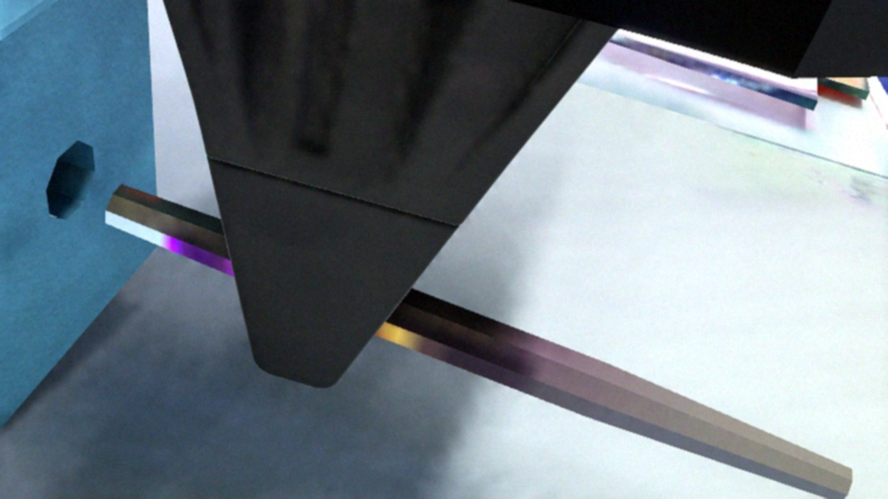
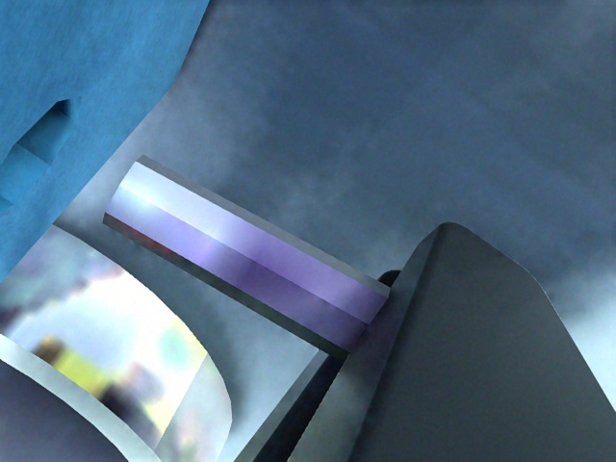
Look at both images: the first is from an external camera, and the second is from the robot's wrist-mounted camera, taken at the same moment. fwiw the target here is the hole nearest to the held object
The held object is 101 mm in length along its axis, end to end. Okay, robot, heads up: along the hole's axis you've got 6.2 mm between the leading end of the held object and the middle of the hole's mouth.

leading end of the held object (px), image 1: (116, 204)
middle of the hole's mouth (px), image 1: (71, 180)
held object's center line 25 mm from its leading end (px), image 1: (291, 272)
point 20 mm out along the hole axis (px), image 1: (209, 228)
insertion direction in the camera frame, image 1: [-0.94, -0.32, 0.13]
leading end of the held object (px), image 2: (122, 188)
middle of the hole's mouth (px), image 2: (34, 157)
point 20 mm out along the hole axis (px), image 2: (258, 309)
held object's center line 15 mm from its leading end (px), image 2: (292, 283)
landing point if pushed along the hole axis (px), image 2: (50, 138)
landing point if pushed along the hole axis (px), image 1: (74, 189)
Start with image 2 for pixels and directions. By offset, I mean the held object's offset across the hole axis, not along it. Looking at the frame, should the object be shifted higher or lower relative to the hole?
Lower
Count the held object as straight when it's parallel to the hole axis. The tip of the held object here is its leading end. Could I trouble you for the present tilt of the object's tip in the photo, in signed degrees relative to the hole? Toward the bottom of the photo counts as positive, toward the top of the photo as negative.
+5.7°
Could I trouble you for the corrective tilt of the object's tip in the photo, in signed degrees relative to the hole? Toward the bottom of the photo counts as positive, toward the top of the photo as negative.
-5.7°
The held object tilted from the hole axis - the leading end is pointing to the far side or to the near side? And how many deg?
far side, 0.2 degrees
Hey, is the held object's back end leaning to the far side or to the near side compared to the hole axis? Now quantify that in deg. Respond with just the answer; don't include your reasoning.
near side, 0.2 degrees
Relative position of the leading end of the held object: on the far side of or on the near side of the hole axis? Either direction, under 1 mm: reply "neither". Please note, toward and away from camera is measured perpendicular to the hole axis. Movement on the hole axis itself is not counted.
neither
